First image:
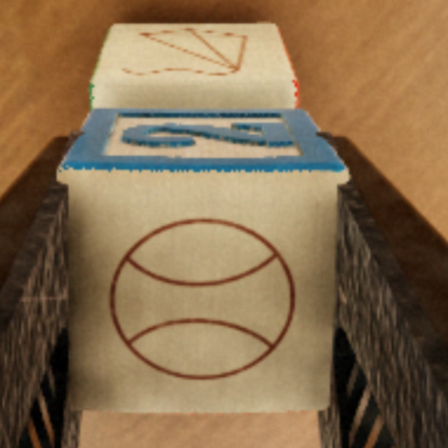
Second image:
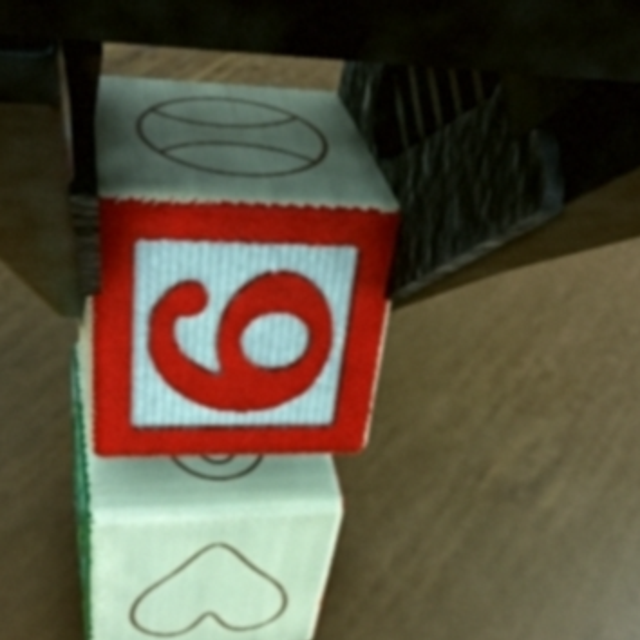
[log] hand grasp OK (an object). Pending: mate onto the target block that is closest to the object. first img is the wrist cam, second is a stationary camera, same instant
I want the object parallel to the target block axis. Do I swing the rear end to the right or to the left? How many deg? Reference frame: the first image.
left, 1 degree

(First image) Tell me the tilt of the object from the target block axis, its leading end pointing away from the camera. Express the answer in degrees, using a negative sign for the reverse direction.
10

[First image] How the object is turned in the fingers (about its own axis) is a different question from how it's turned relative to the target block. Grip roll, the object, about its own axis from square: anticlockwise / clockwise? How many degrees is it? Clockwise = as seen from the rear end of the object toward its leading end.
0 degrees

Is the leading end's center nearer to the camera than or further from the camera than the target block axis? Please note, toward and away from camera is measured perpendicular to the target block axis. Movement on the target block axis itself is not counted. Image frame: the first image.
further

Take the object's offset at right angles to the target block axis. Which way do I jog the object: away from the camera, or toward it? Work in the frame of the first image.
toward

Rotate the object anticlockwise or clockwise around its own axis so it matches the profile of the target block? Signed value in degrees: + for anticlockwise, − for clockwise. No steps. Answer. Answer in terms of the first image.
1
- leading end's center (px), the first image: [197, 210]
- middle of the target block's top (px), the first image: [194, 176]
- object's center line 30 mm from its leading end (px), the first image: [202, 302]
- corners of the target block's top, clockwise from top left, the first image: [87, 81], [299, 80], [292, 258], [98, 260]
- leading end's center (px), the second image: [215, 383]
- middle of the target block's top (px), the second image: [205, 417]
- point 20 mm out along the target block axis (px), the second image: [218, 290]
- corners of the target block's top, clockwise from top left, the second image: [71, 335], [304, 333], [348, 505], [87, 518]
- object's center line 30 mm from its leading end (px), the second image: [233, 136]
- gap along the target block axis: 7.4 mm
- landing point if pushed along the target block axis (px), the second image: [210, 427]
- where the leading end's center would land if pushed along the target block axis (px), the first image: [197, 186]
